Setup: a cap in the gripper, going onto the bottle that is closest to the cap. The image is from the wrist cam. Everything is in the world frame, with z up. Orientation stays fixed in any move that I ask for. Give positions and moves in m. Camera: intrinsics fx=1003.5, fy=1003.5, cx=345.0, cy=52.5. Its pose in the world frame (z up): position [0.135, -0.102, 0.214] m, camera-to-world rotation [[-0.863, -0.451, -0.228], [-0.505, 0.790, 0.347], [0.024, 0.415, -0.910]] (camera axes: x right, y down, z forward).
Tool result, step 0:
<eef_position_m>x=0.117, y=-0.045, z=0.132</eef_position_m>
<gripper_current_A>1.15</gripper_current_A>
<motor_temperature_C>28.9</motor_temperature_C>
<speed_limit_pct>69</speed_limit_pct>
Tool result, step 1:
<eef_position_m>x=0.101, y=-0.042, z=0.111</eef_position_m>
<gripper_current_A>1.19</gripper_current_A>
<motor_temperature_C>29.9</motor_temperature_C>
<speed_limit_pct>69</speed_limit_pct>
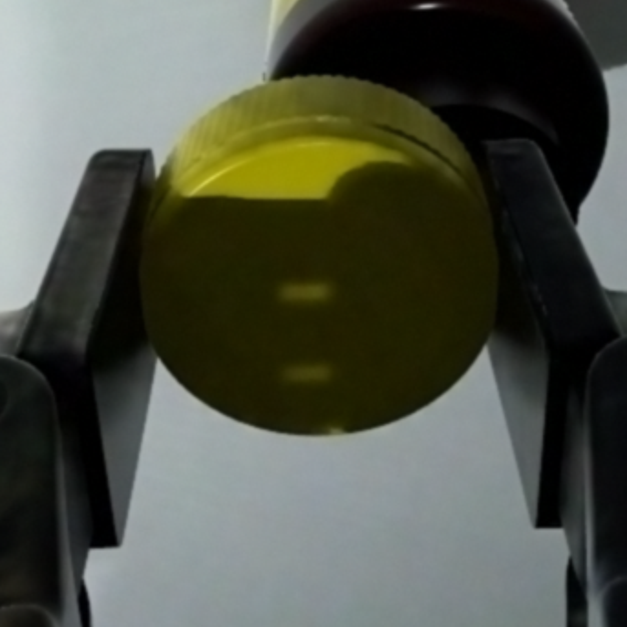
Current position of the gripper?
x=0.101, y=-0.042, z=0.111
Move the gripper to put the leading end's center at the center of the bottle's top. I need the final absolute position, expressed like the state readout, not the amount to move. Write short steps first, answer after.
Now at x=0.101, y=-0.042, z=0.111
Move by x=-0.016, y=-0.006, z=-0.005
x: 0.101 - 0.016 = 0.085
y: -0.042 - 0.006 = -0.048
z: 0.111 - 0.005 = 0.106
Answer: x=0.085, y=-0.048, z=0.106
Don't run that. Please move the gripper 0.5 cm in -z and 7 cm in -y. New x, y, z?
x=0.101, y=-0.112, z=0.106
